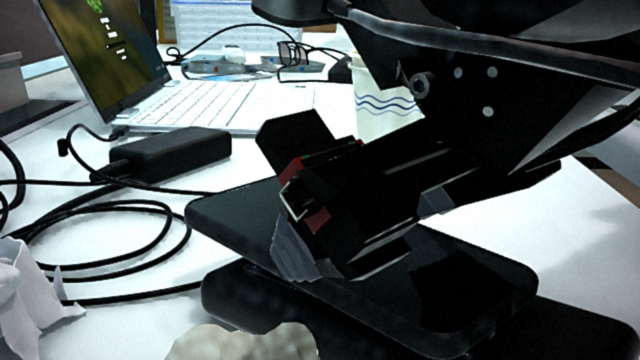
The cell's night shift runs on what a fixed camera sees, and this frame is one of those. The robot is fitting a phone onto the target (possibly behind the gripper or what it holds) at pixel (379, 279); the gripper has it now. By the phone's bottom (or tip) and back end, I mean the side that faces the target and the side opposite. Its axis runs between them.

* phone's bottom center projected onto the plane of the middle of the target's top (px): (344, 268)
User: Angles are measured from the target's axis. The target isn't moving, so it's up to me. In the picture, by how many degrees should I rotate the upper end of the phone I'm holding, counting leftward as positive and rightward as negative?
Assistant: 2°
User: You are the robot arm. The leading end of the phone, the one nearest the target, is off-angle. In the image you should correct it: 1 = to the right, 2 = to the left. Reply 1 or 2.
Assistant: 1
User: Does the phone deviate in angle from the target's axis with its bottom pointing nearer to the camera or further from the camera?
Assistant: further
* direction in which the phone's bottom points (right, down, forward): [-0.05, 0.93, 0.35]
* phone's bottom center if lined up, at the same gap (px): (380, 265)
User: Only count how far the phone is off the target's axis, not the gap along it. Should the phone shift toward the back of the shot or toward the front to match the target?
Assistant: Toward the front
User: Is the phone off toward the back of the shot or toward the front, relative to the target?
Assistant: Toward the back
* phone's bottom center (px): (344, 255)
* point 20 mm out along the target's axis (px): (381, 240)
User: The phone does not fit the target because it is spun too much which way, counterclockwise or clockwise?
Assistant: clockwise
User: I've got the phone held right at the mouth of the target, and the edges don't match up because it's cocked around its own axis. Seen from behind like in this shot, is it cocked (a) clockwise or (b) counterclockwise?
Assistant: a
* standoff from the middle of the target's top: 7.1 mm
